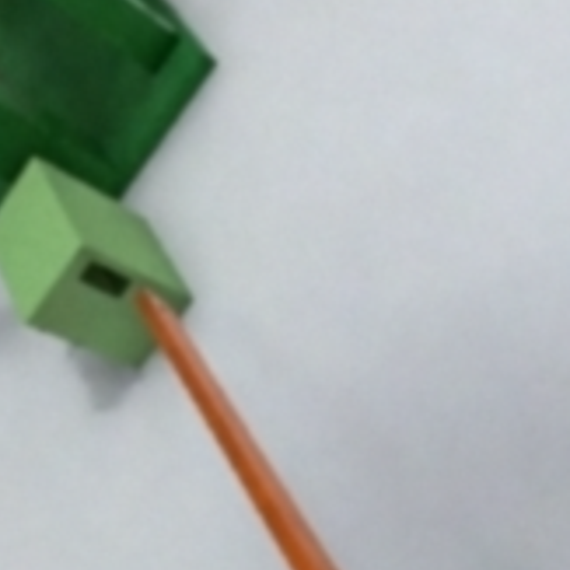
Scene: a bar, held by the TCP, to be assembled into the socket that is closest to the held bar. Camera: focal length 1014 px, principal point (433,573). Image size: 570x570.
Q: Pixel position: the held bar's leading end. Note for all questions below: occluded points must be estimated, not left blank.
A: (144,290)

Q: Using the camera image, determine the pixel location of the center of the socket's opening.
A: (105,280)

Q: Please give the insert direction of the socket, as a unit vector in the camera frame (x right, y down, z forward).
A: [-0.48, -0.73, 0.48]

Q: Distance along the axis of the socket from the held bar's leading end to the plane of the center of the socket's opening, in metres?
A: 0.0147 m

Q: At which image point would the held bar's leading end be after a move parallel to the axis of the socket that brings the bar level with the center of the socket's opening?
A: (130,266)

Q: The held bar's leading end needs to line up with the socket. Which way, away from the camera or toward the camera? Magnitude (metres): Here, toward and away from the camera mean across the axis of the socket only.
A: Away, 0.0007 m

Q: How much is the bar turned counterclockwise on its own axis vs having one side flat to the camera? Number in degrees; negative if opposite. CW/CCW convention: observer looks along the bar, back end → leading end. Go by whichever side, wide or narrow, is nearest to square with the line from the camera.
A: +21

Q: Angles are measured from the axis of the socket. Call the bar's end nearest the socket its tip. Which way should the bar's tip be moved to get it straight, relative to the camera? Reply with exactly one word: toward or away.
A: toward

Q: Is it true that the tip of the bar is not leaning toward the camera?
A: Yes

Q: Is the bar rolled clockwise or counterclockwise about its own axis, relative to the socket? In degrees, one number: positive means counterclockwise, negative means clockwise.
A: -8
